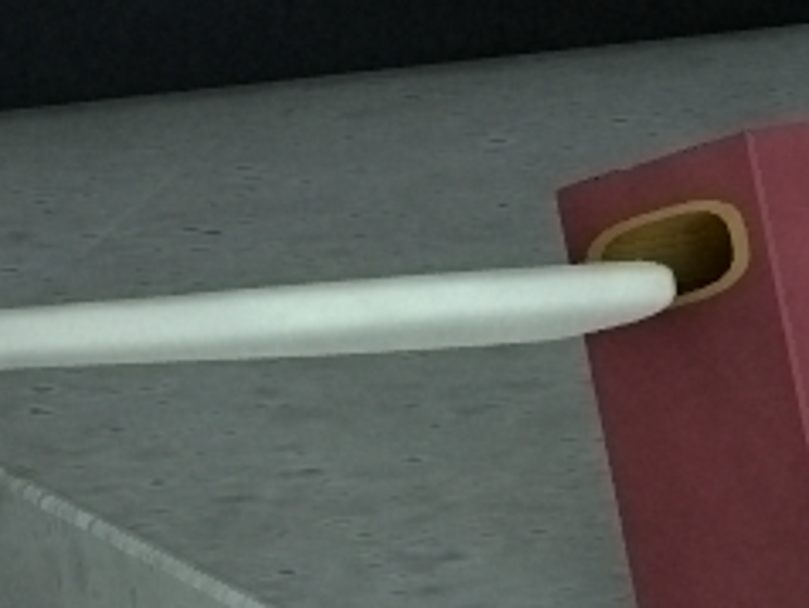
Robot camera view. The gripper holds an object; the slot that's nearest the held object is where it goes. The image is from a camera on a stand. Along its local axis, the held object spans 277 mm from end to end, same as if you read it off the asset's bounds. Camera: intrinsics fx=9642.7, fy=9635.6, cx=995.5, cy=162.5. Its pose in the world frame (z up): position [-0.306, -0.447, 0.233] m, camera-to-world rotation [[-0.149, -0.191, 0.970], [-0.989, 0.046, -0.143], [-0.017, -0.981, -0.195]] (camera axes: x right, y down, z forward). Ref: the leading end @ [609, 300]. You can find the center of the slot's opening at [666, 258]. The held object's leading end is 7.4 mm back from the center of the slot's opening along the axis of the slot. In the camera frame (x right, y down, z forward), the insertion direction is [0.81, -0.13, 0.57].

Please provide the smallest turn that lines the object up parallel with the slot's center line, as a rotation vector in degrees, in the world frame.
[-6, -3, -13]

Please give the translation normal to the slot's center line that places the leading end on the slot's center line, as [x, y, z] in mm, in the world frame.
[0.9, 0.5, 2.9]

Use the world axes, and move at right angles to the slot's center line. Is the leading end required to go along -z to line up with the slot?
no

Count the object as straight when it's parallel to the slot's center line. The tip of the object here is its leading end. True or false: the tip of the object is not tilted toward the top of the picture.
True

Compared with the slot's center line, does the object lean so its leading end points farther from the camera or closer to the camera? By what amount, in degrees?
farther, 14°

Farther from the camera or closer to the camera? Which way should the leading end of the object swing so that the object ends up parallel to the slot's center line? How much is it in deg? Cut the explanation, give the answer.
closer, 14°
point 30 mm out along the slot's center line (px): [404, 300]
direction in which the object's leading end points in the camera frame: [0.66, -0.04, 0.75]
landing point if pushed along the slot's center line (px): [673, 289]
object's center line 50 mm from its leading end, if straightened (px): [163, 372]
